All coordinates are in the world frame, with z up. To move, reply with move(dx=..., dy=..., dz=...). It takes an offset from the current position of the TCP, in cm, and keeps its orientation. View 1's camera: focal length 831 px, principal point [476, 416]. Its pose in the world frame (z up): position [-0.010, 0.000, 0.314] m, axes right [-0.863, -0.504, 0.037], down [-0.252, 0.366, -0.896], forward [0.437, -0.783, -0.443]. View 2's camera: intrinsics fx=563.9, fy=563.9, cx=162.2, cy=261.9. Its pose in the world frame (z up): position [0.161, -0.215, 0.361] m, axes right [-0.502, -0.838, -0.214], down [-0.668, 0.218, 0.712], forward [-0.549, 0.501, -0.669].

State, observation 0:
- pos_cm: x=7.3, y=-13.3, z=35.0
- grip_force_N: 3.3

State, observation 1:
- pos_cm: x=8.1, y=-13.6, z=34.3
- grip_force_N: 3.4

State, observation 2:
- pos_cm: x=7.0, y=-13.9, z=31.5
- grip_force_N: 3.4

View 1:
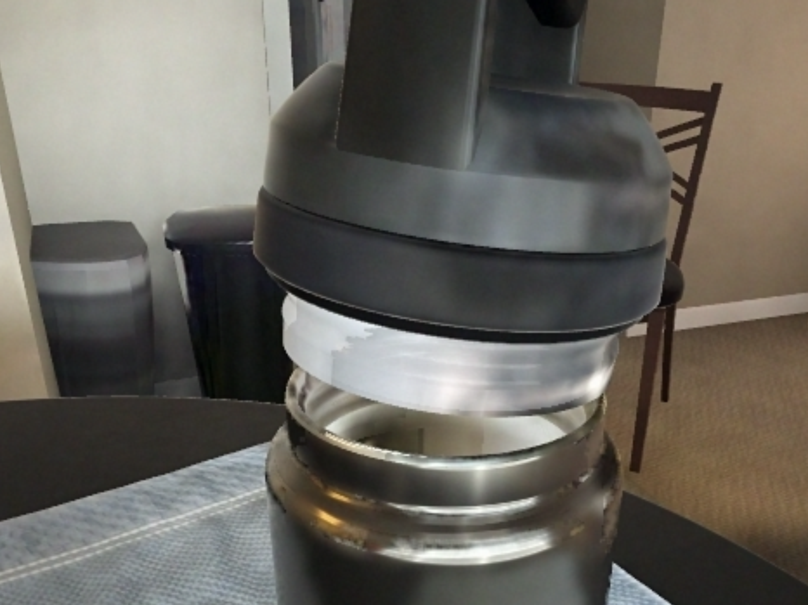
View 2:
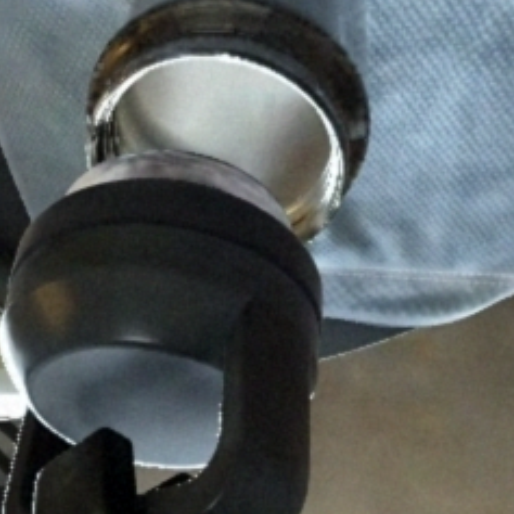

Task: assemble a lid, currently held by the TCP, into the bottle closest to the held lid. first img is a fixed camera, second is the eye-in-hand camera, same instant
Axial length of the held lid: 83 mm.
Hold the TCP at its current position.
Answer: move(dx=0.0, dy=0.0, dz=0.0)

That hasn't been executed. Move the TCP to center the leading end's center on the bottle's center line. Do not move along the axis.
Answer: move(dx=0.9, dy=-1.4, dz=0.0)

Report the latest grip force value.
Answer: 3.4 N

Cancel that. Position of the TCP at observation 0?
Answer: x=7.3, y=-13.3, z=35.0
